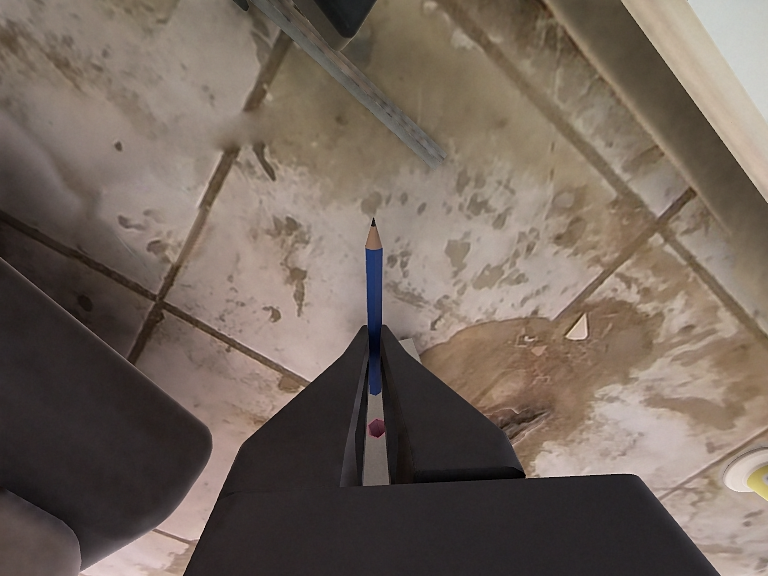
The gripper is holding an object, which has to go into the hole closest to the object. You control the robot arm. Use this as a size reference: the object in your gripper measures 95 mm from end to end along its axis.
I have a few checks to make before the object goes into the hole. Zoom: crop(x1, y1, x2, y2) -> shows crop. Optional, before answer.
crop(320, 340, 440, 460)
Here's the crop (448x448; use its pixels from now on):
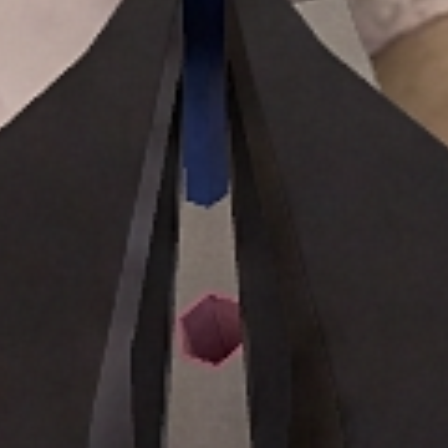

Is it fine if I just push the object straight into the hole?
Not yet. Swing the object's tail end 10 deg left, pivoting on its leading end. Shift the object 5 mm left. Then slide it straight in.
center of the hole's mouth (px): (213, 328)
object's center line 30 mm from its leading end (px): (204, 38)
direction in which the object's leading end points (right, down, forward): [-0.01, 0.87, 0.50]
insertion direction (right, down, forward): [0.15, 0.83, 0.54]
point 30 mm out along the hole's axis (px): (180, 226)
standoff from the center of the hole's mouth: 35 mm
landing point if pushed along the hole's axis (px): (240, 309)
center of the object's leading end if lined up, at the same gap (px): (174, 206)
